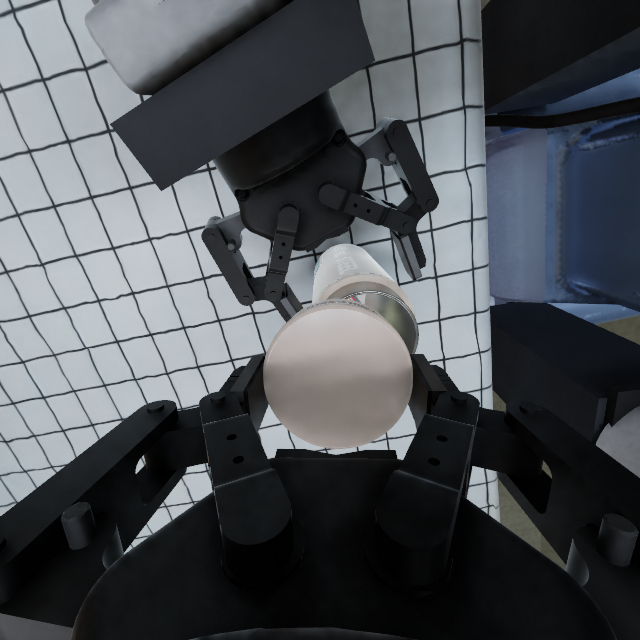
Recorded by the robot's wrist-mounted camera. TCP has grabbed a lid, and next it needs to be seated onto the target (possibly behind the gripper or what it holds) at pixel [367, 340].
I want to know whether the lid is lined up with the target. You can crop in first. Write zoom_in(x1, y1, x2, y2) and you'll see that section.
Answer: zoom_in(240, 240, 490, 490)
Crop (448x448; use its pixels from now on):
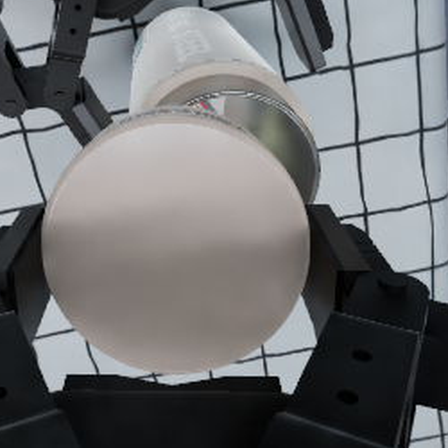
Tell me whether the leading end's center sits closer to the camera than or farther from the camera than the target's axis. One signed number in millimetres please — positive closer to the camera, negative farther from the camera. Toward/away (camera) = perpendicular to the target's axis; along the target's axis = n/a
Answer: -1.0
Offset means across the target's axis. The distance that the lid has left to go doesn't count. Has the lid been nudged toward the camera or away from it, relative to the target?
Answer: Away from it
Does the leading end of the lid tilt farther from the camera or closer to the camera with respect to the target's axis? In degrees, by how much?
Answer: Farther, 12°
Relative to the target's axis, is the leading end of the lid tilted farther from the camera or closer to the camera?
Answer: Farther
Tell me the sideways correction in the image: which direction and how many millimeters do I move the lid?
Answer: Right, 17.5 mm
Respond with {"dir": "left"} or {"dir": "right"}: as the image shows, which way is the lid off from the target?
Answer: {"dir": "left"}
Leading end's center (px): (174, 219)
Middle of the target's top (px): (228, 179)
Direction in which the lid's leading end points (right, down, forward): [0.06, -0.14, 0.99]
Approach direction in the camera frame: [0.00, -0.34, 0.94]
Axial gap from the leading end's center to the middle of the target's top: 15.7 mm
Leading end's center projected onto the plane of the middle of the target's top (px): (172, 195)
